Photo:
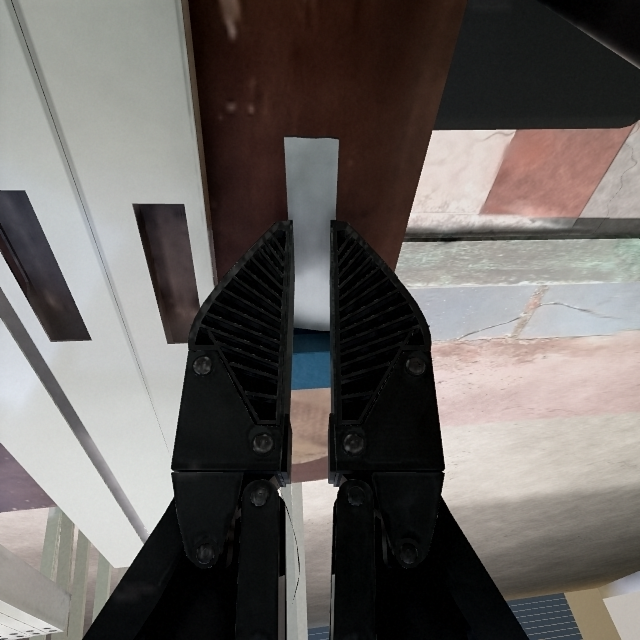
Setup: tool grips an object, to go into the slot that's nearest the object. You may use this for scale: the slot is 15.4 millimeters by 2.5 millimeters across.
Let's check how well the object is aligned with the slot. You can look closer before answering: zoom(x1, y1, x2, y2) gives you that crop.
zoom(240, 240, 390, 390)
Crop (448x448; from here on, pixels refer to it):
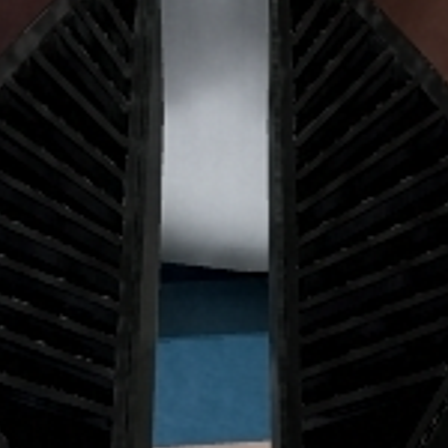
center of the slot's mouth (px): (214, 272)
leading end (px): (216, 265)
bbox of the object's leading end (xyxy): [160, 257, 271, 273]
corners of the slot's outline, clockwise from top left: (153, 268), (272, 262), (275, 277), (155, 283)
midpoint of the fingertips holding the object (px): (215, 20)
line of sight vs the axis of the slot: 40 deg
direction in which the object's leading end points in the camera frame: [-0.01, 0.66, 0.75]
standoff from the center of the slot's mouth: 2.0 mm
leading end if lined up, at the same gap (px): (215, 262)
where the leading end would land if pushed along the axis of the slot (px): (214, 275)
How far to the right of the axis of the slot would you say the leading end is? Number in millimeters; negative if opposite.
+0.1
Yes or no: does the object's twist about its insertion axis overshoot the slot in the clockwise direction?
Yes
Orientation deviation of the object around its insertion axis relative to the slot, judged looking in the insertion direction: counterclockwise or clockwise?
clockwise
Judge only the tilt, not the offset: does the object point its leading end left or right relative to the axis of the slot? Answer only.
right
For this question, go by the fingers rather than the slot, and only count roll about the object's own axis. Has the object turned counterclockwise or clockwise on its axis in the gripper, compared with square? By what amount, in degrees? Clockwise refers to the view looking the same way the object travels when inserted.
6 deg clockwise
